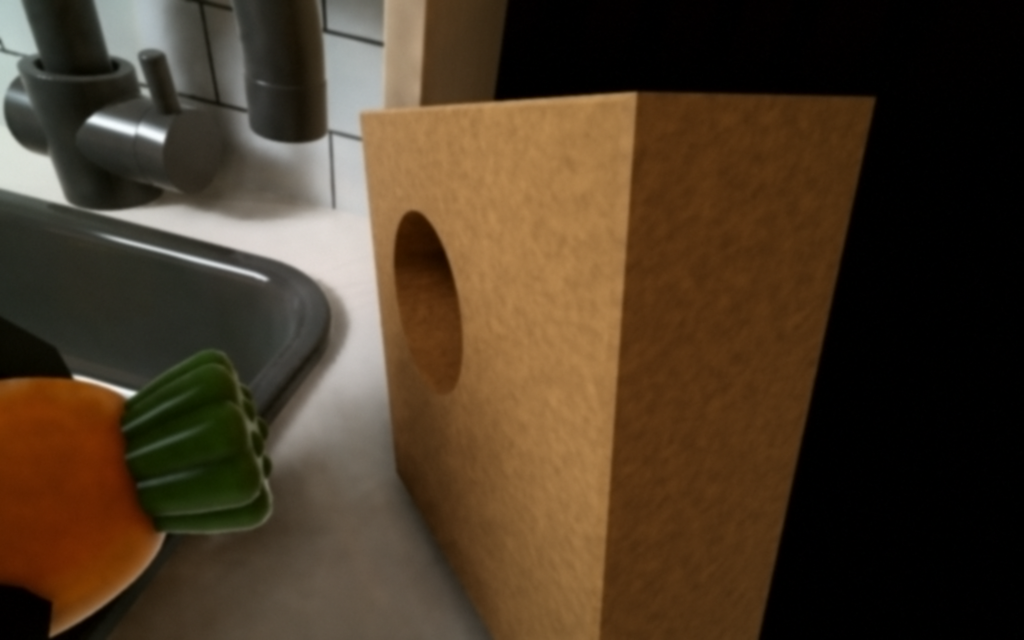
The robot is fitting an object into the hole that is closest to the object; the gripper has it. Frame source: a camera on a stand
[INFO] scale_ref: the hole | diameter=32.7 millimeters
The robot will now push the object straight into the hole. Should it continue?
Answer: No. Tilt the object's back end 4 deg up in the image, pivoting on its leading end. Shift the object 15.1 mm up in the image and 14.6 mm closer to the camera. Then push it straight in.
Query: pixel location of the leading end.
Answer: (268, 426)
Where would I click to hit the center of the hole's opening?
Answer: (423, 304)
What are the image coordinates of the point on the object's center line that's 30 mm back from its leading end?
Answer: (57, 494)
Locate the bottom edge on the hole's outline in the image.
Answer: (443, 395)
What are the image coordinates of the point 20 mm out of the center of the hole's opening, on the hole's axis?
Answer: (304, 326)
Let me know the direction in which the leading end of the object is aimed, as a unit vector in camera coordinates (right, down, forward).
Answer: [0.87, -0.26, 0.43]
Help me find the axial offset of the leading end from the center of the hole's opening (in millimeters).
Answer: 27.8 mm
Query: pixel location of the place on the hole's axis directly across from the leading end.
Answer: (250, 335)
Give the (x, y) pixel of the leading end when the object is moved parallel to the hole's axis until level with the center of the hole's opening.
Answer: (418, 388)
